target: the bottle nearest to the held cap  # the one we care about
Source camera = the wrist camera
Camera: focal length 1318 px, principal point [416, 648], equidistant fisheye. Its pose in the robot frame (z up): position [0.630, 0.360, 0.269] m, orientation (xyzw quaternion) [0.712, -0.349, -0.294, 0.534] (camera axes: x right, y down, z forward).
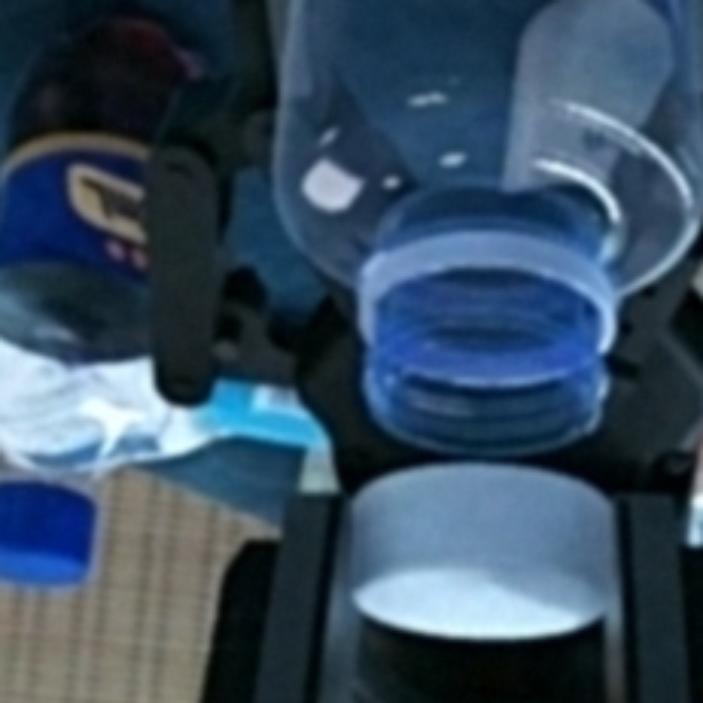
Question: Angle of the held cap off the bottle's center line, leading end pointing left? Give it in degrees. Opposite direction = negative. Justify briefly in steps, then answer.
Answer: Leading end at [483, 511]
10 mm back along its center line: [480, 591]
If it were straight, that would be at [481, 590]
The difference has a component of 0.1 px left
At about 8.43 px/mm, that's 0.1 / 8.43 = 0.0 mm
Its back end leans asin(0.0 / 10) = 0° that way
=> 0

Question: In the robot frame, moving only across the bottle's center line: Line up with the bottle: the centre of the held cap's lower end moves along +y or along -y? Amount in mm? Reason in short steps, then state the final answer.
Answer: Move right ≈ -0.2 mm, along [0.61, -0.79, 0.00]
Move to the far side ≈ -6.1 mm, along [-0.79, -0.61, 0.00]
y: -0.2 × -0.79 + -6.1 × -0.61 = 3.9 mm
=> +y, 3.9 mm

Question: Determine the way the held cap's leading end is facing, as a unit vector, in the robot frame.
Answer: [0.02, 0.01, -1.00]

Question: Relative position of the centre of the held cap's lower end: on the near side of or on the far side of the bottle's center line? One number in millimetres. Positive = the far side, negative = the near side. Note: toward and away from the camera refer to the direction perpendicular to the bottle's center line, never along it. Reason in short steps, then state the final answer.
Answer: Leading end at [483, 511], bottle at [484, 411]
Gap along the axis ≈ 10.6 mm
Pushed straight on, it lands at [485, 432]
Its miss has a component of 20.9 px to the far side
Scale that way ≈ 3.44 px/mm
Offset = 20.9 / 3.44 = 6.1 mm
=> +6.1

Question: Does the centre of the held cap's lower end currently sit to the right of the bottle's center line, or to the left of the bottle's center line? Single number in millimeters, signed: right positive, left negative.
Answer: +0.2

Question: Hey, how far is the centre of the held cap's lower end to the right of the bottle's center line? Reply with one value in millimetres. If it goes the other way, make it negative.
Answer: +0.2

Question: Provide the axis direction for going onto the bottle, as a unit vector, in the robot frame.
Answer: [0.00, 0.00, -1.00]

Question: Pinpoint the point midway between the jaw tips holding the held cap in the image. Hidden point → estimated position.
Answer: [480, 580]

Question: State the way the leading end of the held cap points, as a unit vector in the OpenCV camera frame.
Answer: [0.05, -0.97, 0.24]

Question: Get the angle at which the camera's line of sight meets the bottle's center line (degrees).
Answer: 65°
